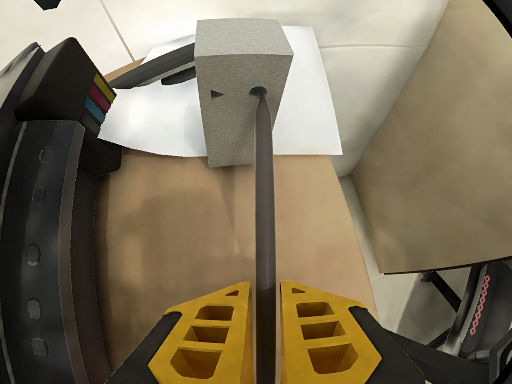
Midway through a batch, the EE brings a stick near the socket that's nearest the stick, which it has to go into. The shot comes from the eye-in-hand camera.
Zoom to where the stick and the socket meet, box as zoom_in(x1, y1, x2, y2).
zoom_in(210, 50, 310, 150)
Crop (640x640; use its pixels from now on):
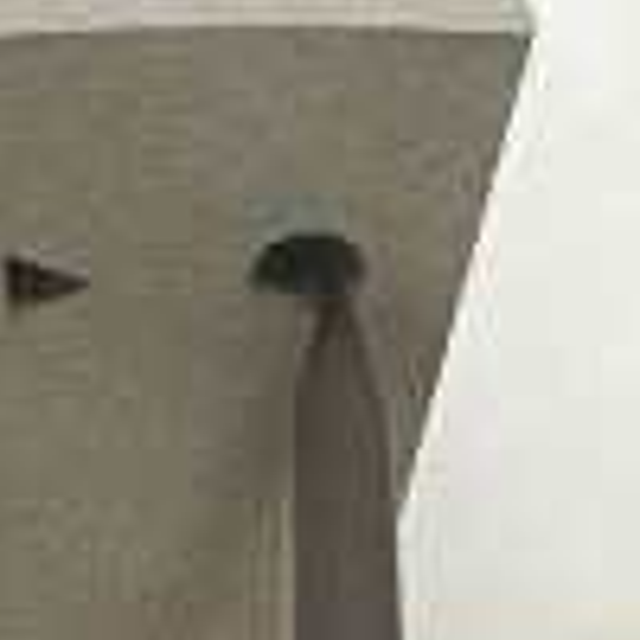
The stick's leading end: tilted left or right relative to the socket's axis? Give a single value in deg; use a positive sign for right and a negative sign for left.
8
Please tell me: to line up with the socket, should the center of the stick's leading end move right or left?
Left
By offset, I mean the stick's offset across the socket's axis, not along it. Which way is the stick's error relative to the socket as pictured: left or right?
Right
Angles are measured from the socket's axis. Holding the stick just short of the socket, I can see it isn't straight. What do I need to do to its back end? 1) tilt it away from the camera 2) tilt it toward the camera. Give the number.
2
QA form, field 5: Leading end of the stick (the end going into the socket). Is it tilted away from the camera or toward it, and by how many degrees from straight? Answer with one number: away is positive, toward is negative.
-3°
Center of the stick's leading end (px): (335, 277)
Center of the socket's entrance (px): (306, 275)
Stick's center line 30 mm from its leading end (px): (343, 587)
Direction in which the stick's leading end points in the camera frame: [-0.01, -0.96, 0.29]
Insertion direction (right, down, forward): [-0.14, -0.93, 0.35]
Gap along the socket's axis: 0.2 mm
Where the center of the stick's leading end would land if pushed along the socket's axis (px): (335, 275)
